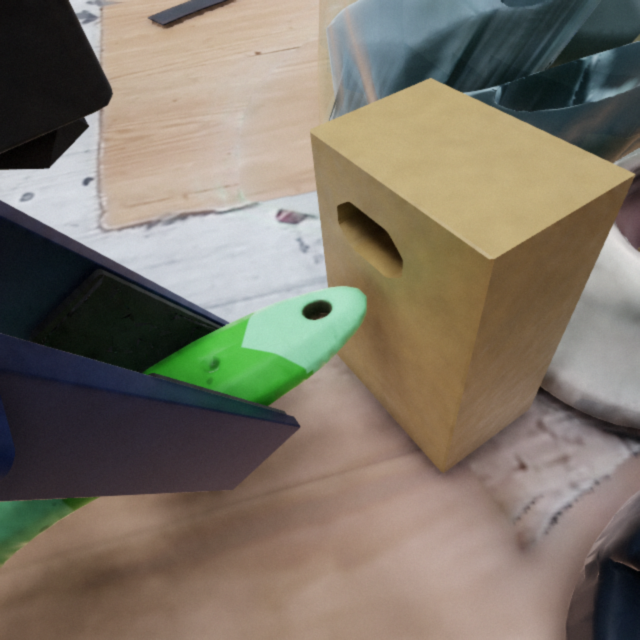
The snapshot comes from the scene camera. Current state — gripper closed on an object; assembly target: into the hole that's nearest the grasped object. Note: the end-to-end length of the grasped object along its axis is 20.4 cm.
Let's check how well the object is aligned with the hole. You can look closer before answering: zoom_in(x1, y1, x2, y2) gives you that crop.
zoom_in(120, 90, 470, 440)
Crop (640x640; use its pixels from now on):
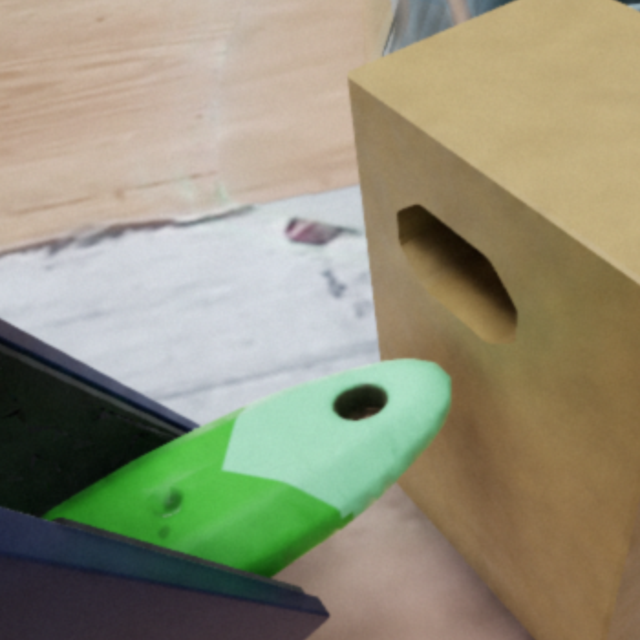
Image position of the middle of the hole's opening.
[453, 274]
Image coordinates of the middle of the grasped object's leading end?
[444, 376]
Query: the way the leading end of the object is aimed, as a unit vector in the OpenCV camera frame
[0.83, -0.48, 0.29]
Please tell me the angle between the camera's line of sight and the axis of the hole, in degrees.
63°
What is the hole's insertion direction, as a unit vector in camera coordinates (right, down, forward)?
[0.83, -0.47, 0.30]
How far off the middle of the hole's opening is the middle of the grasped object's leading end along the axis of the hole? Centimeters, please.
0.5 cm
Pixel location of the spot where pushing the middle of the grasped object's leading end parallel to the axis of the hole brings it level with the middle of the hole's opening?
[467, 363]
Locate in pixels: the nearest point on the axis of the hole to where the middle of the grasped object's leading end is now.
[427, 287]
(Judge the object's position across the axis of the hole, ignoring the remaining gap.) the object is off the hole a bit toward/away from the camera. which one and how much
away, 11 mm
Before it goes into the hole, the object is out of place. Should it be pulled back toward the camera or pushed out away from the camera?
Pulled back
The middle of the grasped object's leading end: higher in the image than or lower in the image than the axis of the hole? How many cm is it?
lower, 1.3 cm
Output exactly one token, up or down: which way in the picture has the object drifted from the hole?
down
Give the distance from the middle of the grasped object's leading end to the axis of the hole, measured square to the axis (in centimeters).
1.7 cm
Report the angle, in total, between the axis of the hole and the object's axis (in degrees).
1°
